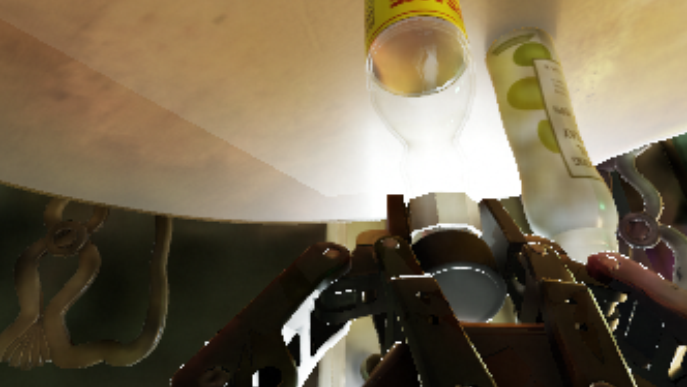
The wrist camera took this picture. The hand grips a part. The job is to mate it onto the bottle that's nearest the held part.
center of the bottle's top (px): [444, 239]
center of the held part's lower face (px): [446, 264]
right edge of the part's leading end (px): [493, 257]
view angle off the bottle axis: 69.0 degrees
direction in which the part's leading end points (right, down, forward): [-0.01, -0.49, 0.87]
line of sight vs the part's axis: 46.0 degrees
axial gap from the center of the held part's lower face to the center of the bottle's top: 1.01 cm
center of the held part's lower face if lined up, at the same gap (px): [447, 264]
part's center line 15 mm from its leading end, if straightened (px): [451, 305]
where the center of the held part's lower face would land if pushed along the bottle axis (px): [443, 239]

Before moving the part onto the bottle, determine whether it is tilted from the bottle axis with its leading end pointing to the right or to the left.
left

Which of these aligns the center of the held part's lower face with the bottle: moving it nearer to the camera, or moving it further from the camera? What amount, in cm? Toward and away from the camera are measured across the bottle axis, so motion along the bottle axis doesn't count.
nearer, 0.01 cm

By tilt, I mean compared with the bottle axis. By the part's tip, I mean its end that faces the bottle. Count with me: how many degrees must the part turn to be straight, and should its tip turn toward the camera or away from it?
26.6 degrees, toward the camera.

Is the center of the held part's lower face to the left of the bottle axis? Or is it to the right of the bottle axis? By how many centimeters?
left, 0.03 cm

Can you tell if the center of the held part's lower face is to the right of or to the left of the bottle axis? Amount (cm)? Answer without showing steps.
left, 0.03 cm
